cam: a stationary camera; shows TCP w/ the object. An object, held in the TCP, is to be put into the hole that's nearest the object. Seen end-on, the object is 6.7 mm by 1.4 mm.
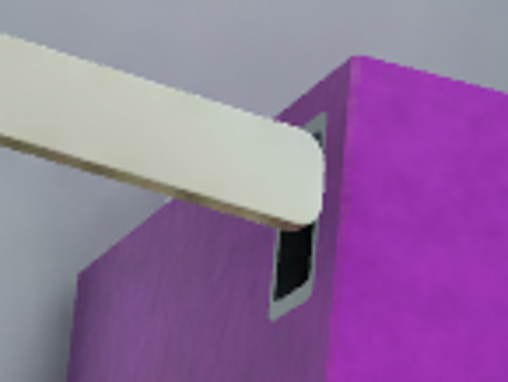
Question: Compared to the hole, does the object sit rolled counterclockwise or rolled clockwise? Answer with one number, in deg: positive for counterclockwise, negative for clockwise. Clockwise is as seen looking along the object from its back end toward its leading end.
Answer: 5

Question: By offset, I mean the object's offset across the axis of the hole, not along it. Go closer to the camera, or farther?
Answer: Farther.

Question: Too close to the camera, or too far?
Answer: Too close.

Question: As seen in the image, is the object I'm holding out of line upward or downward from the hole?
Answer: upward

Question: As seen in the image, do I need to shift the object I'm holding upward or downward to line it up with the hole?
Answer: downward

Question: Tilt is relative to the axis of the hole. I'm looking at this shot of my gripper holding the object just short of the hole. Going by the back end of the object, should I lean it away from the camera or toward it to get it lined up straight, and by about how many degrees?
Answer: Away from the camera, 8°

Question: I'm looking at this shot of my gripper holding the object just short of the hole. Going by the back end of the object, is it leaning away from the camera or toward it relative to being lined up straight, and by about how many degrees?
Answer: Toward the camera, 8°

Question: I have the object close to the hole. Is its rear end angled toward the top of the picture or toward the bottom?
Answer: Top

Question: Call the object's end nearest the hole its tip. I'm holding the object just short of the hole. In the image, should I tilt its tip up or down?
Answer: Up
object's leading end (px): [318, 187]
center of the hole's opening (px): [297, 216]
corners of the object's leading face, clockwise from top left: [313, 145], [326, 137], [324, 230], [311, 238]
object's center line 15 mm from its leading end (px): [114, 124]
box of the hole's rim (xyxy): [273, 128, 322, 304]
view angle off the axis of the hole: 68 deg
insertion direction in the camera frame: [0.93, 0.19, 0.31]
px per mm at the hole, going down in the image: 15.0
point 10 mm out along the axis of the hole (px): [160, 183]
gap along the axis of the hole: 3.0 mm
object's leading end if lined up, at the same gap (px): [257, 206]
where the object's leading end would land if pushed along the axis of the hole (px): [361, 197]
